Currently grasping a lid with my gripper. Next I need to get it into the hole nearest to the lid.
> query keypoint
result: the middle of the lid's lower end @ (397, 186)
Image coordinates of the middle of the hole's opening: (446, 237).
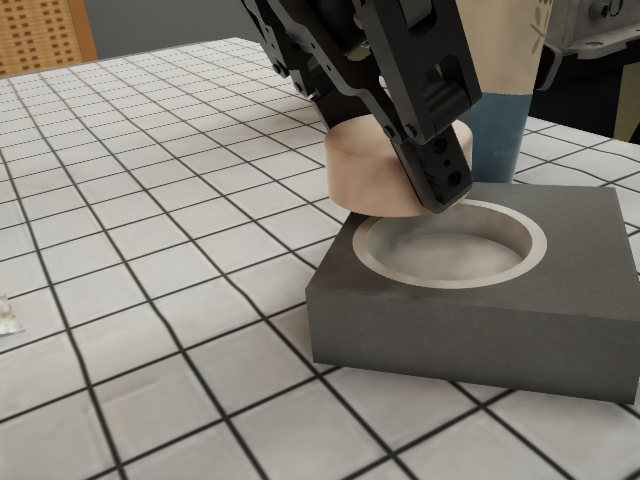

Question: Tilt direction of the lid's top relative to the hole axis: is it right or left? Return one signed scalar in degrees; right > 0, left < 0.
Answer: 0.6
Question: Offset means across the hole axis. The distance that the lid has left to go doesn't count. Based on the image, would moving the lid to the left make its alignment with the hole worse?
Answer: Yes
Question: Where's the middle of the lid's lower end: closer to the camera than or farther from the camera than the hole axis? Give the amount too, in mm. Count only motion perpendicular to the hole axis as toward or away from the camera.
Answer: 30 mm farther
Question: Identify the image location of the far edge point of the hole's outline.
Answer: (443, 203)
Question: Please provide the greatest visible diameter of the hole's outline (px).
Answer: 167
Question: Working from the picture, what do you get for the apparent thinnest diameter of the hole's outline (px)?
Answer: 77
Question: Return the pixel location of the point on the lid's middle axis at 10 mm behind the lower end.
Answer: (397, 166)
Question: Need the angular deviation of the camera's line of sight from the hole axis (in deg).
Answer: 62.0
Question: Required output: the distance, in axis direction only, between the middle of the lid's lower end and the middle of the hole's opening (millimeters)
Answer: 10
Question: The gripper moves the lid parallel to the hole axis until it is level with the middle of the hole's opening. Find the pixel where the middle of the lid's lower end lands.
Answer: (398, 206)
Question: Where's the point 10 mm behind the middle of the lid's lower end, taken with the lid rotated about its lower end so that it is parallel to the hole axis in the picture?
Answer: (397, 166)
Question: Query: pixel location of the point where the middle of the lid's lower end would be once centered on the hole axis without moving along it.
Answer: (447, 215)
